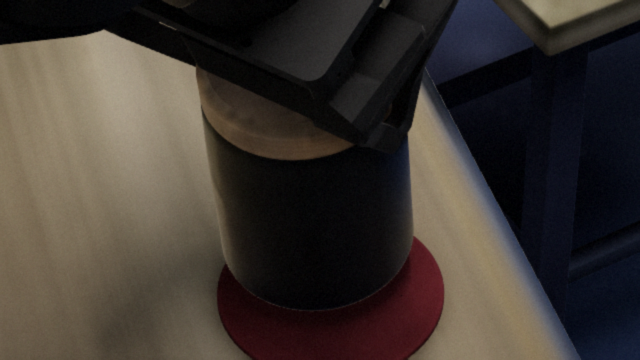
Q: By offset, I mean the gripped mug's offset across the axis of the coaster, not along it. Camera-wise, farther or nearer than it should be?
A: Farther
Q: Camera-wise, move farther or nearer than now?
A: Nearer
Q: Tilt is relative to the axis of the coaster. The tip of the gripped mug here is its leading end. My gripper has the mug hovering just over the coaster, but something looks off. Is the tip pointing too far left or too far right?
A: Too far right.
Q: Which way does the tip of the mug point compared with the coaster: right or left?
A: Right
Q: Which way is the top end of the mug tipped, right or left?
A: It's tipped left.
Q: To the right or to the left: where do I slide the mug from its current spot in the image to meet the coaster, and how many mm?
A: To the right, 4 mm
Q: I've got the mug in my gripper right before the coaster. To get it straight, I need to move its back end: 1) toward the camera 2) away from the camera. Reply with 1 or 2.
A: 2
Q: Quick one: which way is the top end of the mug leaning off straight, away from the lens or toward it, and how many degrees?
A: Toward the lens, 4°
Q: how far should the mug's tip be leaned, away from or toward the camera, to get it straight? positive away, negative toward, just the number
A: -4°
